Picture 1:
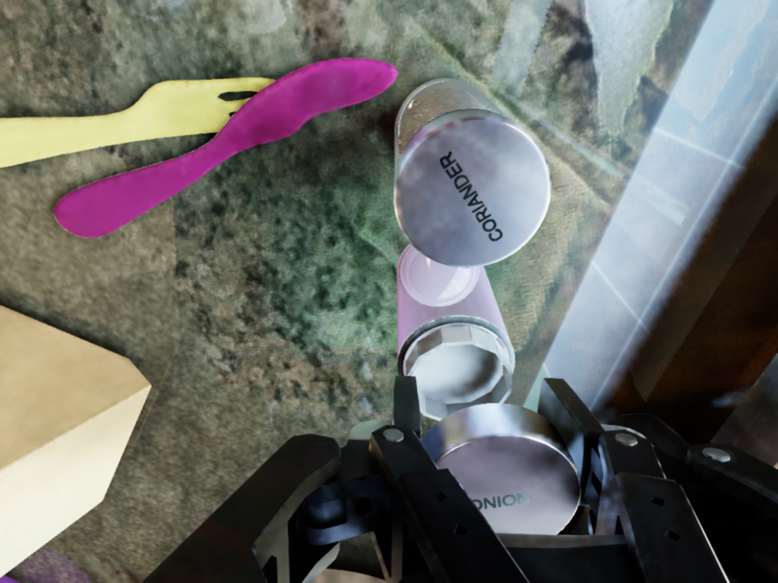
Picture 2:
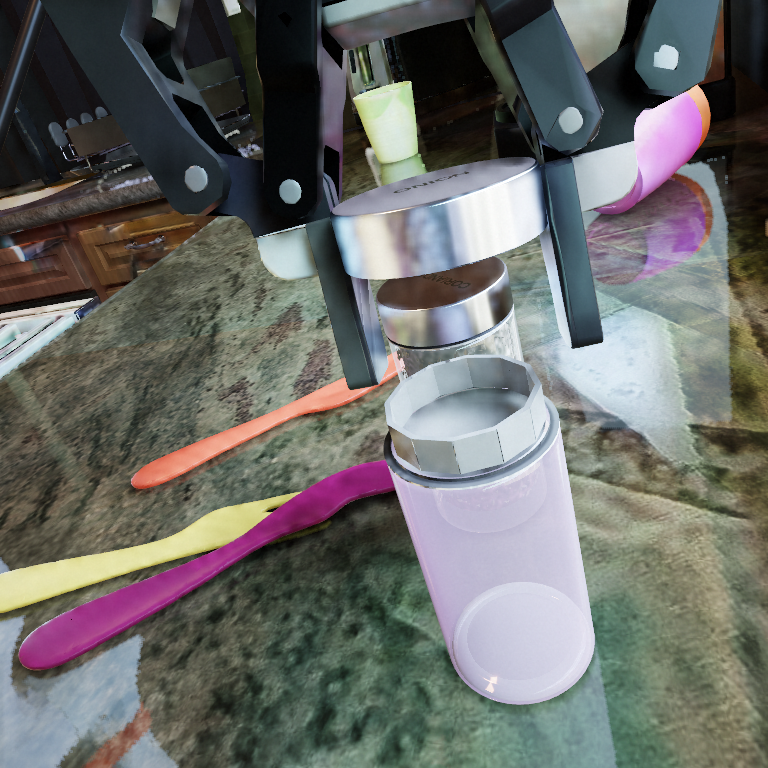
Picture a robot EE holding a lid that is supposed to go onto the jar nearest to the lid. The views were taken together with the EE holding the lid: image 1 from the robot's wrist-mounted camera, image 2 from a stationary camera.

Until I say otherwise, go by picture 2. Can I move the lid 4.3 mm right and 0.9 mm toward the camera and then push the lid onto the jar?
No. That move goes the wrong way. Tilt the lid's rear end 6° toward the camera, pivoting on its leading end. Shift the lid 4.3 mm left and 0.9 mm toward the camera. Then push it straight on.

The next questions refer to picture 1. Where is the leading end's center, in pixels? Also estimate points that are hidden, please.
[489, 465]

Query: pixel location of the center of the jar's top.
[459, 384]

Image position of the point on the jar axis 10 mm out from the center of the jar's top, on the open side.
[462, 404]

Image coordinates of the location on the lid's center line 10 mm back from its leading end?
[496, 492]

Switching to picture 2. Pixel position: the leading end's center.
[444, 244]

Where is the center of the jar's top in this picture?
[459, 393]

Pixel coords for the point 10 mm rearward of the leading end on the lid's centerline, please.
[433, 196]

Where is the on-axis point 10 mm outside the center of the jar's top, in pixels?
[450, 357]

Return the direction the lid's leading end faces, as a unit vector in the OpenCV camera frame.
[0.24, 0.89, 0.39]

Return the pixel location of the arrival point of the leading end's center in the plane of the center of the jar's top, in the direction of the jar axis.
[477, 387]

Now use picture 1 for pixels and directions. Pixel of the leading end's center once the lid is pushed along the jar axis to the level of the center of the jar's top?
[471, 382]
